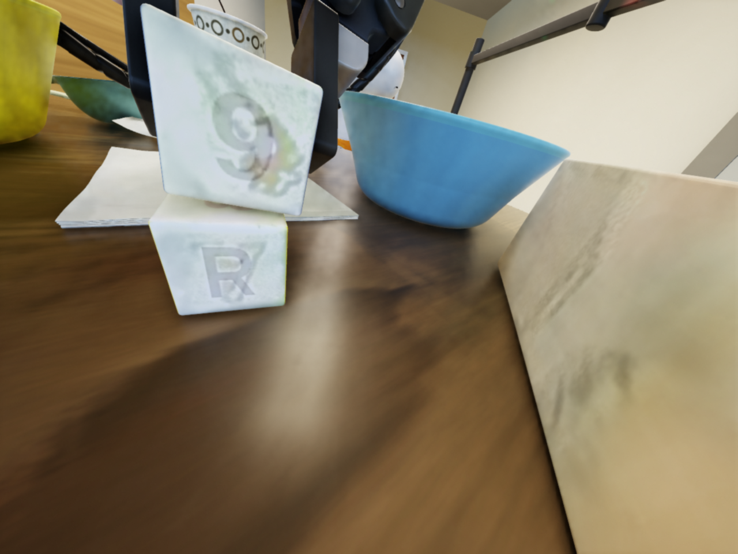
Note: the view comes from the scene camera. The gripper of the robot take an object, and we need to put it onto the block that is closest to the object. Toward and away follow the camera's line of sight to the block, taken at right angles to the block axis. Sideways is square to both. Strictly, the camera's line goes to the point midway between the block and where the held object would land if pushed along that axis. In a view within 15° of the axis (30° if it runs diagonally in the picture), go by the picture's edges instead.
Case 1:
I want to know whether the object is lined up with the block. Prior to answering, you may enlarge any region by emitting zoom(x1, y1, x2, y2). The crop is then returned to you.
zoom(20, 20, 320, 320)
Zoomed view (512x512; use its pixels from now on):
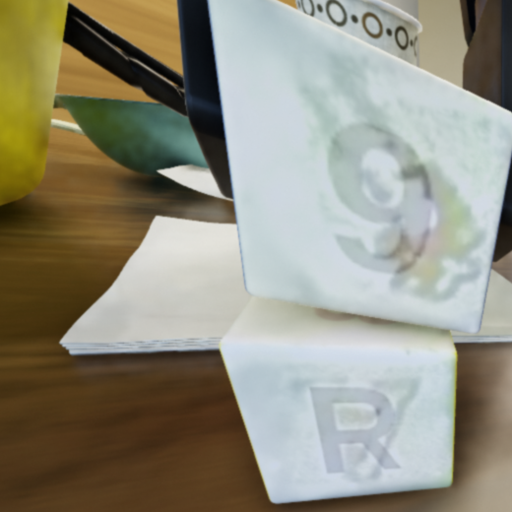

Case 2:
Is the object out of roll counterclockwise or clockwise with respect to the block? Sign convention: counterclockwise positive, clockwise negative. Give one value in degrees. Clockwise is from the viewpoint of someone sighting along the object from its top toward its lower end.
-0.6

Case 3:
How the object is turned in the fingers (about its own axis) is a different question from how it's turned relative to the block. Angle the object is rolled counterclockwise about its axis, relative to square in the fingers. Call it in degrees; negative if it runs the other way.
-7.6

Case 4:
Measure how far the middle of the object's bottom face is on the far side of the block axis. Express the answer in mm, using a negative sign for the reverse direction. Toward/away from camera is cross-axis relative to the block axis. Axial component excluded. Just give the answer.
4

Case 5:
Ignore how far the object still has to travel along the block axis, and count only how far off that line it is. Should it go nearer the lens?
Yes

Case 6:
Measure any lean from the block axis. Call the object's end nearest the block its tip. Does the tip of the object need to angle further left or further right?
Further right

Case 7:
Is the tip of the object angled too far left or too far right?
Too far left
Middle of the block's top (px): (354, 310)
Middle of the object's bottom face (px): (379, 289)
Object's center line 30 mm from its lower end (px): (389, 70)
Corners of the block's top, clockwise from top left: (262, 273), (439, 290), (457, 351), (210, 343)
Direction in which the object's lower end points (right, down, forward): [-0.32, 0.81, 0.49]
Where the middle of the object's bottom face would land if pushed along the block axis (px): (381, 303)
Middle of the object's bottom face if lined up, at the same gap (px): (352, 294)
